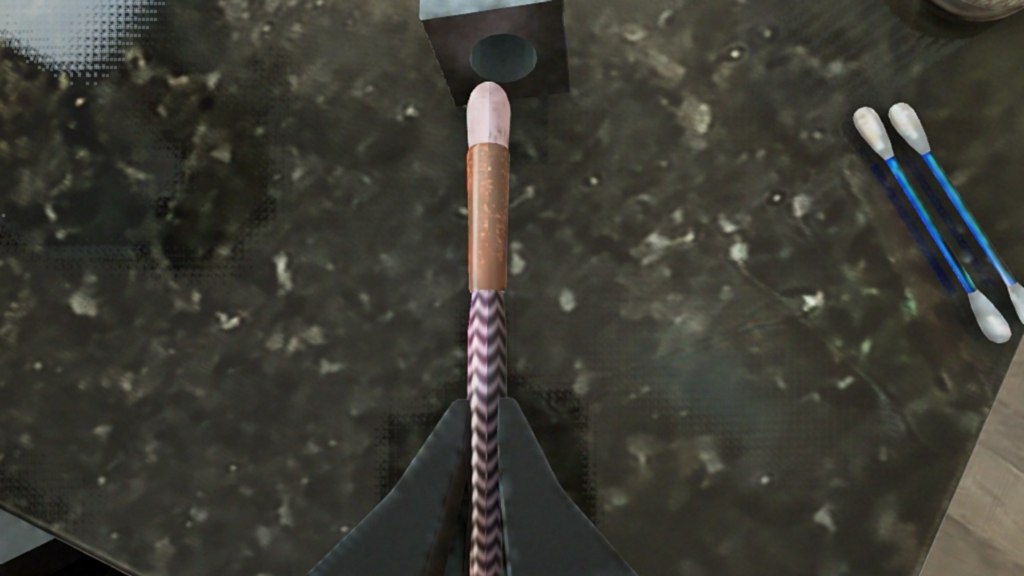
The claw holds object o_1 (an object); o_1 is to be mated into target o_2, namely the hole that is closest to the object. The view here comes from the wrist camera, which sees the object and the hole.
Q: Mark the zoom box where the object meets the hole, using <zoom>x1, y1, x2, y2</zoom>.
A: <zoom>320, 0, 610, 290</zoom>
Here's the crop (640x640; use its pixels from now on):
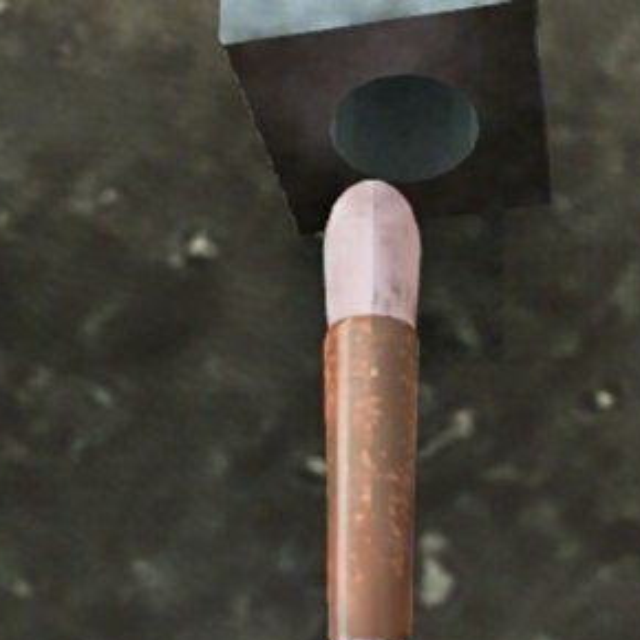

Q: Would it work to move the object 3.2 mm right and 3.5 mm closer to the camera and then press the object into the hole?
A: No. Swing the object's back end 10° closer to the camera, pivoting on its leading end. Then make that move, and slide it straight in.

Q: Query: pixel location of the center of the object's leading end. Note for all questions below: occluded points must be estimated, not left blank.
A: (372, 185)

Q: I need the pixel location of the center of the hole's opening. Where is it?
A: (404, 131)

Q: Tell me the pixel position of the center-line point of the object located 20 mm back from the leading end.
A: (371, 375)

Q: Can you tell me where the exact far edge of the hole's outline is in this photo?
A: (404, 182)

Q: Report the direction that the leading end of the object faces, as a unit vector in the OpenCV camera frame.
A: [0.00, -0.99, 0.16]

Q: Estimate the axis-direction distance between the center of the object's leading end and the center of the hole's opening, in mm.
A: 3.6

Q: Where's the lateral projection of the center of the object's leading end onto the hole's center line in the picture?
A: (405, 160)

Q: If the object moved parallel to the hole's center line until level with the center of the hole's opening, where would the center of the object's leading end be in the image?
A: (372, 156)

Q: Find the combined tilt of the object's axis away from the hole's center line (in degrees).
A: 10
